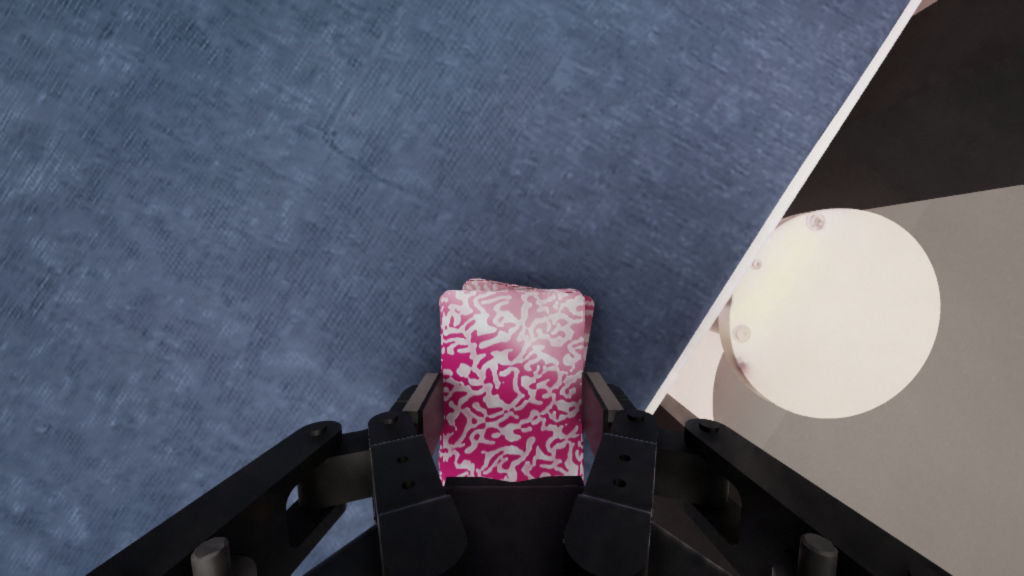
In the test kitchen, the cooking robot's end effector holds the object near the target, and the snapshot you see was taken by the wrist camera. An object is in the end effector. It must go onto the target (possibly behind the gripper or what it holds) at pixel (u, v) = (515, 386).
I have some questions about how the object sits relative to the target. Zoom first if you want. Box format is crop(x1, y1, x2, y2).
crop(320, 210, 680, 570)
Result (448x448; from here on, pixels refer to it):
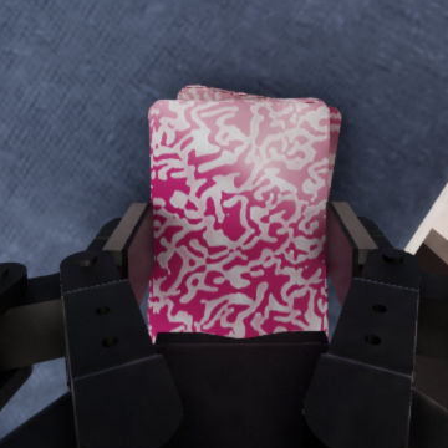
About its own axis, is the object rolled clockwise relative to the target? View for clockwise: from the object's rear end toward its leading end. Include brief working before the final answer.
Across its leading end, its midline runs from [156, 230] to [328, 225]
Matched to the target, that would run from [157, 215] to [327, 239]
So it's rolled about 10° anticlockwise
Answer: No
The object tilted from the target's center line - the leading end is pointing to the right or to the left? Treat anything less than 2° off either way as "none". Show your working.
Leading end at [242, 227]
10 mm back along its center line: [242, 238]
If it were straight, that would be at [242, 238]
The difference has a component of 0.1 px to the left
At about 3.13 px/mm, that's 0.1 / 3.13 = 0.0 mm
Its rear end leans asin(0.0 / 10) = 0° that way
Answer: none
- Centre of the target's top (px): [243, 219]
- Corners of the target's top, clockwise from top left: [178, 85], [344, 109], [305, 349], [144, 327]
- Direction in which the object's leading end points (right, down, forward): [-0.01, -0.06, 1.00]
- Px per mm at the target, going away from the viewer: 2.8
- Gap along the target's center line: 6.2 mm
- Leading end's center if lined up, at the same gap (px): [243, 225]
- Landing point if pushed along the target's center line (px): [242, 221]
